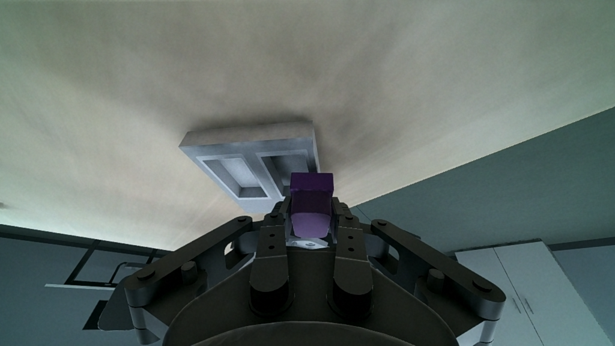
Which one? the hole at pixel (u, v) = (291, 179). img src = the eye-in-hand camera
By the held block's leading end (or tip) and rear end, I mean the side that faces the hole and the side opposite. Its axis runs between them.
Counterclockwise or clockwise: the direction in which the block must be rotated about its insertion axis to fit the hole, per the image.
counterclockwise
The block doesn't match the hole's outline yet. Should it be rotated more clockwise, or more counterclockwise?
It should be rotated more counterclockwise.
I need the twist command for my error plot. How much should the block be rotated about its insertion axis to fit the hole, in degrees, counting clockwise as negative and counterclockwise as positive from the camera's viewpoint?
8°
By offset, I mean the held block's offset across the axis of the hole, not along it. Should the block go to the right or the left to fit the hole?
It should go to the left.
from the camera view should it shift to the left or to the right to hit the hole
to the left
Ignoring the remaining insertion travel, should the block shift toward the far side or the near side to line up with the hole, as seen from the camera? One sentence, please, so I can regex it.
It should shift toward the near side.
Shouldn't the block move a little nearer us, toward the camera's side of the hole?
Yes
